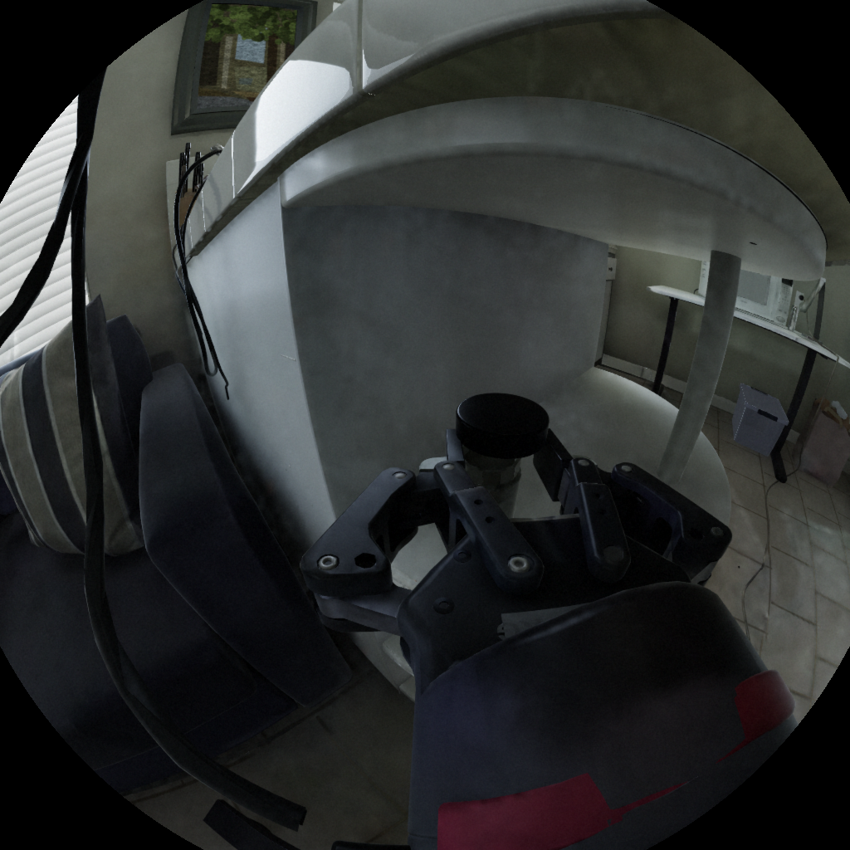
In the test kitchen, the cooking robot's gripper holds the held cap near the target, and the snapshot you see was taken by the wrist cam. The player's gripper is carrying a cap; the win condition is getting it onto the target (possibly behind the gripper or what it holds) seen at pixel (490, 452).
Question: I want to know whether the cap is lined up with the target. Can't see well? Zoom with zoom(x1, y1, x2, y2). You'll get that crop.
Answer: zoom(400, 320, 640, 560)
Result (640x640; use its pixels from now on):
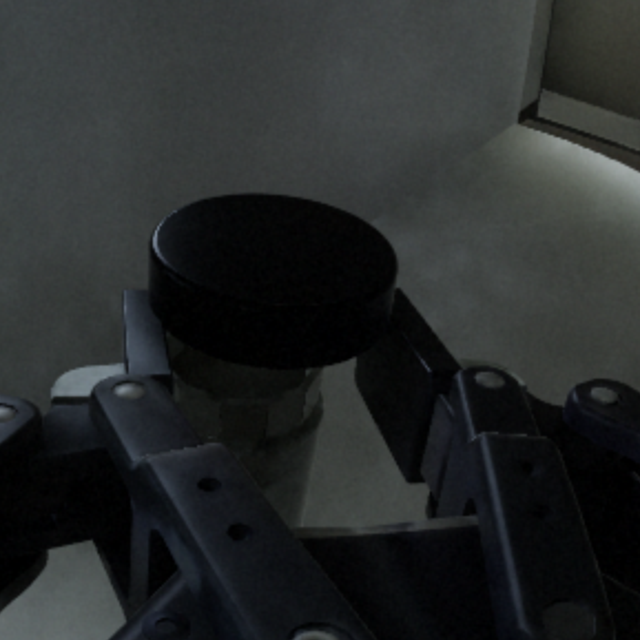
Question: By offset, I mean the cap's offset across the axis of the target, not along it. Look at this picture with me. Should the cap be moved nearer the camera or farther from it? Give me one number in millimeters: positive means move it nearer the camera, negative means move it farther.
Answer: -27.8 mm
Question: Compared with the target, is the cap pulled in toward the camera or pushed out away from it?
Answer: Pulled in
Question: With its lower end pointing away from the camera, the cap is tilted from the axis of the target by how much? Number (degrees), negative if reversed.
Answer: -1
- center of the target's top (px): (240, 352)
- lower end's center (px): (269, 300)
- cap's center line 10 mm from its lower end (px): (274, 252)
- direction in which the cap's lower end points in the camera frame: [0.02, 0.87, 0.49]
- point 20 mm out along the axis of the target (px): (246, 278)
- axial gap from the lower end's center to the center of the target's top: 31.9 mm
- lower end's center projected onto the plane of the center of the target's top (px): (253, 432)
